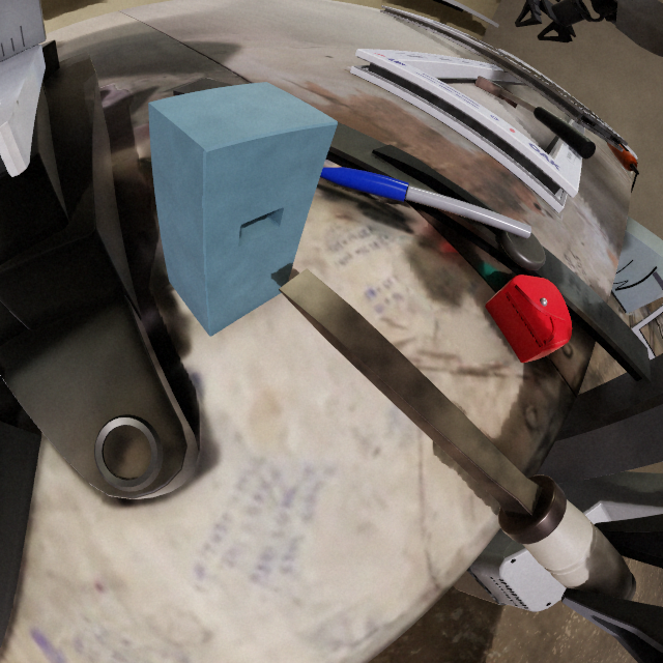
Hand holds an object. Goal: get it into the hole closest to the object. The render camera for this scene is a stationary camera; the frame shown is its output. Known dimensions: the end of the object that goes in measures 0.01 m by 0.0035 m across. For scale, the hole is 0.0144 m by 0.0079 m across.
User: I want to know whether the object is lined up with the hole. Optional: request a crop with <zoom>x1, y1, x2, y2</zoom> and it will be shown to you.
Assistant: <zoom>170, 190, 380, 400</zoom>
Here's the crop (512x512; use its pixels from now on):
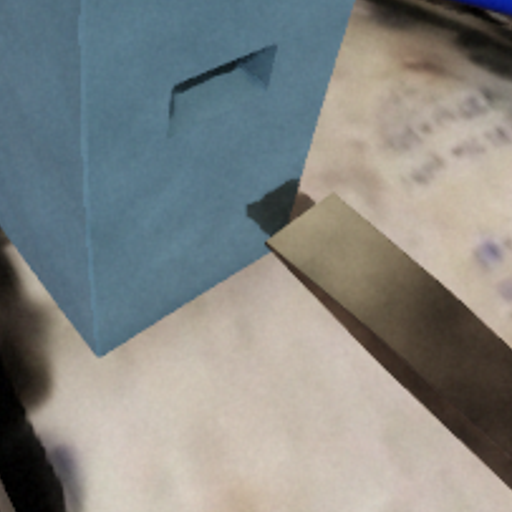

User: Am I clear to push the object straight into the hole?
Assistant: Not yet. Swing the object's tail end 2° to the left and 6° toward the viewer, pivoting on its leading end. Shift the object 3.8 mm to the right. Then slide it straight in.

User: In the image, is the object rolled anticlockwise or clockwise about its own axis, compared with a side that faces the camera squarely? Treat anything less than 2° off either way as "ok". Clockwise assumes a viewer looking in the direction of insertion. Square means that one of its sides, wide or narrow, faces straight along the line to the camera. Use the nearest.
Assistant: Clockwise

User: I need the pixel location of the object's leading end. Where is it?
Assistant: x=299, y=217

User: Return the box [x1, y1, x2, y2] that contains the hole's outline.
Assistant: [166, 42, 278, 139]

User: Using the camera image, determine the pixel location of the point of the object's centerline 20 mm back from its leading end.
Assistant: x=444, y=354

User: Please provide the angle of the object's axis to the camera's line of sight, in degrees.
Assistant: 74°

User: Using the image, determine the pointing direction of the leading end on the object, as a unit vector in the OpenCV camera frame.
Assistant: [-0.72, -0.69, 0.08]

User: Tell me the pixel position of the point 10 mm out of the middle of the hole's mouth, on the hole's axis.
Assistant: x=278, y=144

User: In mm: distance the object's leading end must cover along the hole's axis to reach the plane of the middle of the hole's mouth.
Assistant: 18.0 mm

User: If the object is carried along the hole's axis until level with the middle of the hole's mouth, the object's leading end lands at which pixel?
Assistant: x=195, y=110

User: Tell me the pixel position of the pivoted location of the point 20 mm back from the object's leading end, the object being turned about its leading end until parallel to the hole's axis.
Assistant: x=437, y=359

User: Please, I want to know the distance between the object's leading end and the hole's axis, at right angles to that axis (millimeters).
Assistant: 3.9 mm
